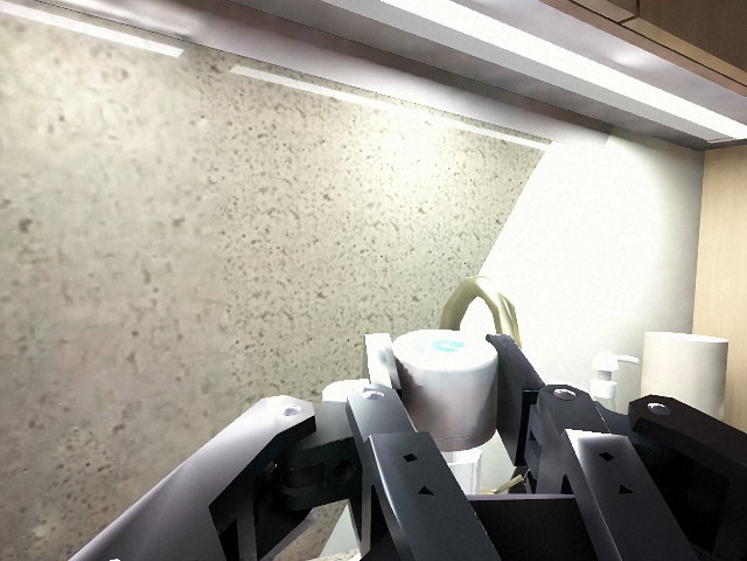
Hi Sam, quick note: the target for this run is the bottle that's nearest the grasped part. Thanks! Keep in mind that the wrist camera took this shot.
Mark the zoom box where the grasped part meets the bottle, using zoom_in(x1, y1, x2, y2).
zoom_in(350, 280, 570, 500)
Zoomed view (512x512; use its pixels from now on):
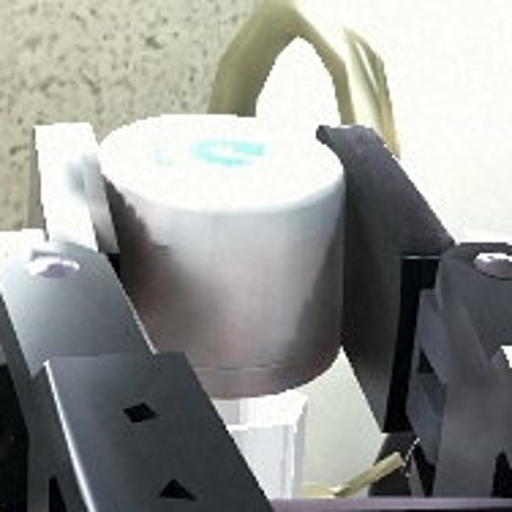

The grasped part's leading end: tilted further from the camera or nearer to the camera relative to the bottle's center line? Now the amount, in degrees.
15 degrees further

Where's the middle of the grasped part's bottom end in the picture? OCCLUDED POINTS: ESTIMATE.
[208, 328]

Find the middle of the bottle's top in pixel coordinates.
[201, 394]

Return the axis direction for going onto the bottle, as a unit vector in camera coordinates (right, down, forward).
[-0.06, 1.00, 0.01]

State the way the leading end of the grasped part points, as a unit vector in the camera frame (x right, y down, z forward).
[-0.03, 0.96, 0.27]

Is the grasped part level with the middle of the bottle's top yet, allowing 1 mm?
No

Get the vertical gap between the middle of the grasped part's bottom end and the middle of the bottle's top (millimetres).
8.5

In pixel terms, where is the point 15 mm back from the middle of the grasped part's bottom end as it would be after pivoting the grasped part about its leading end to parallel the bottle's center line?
[216, 208]
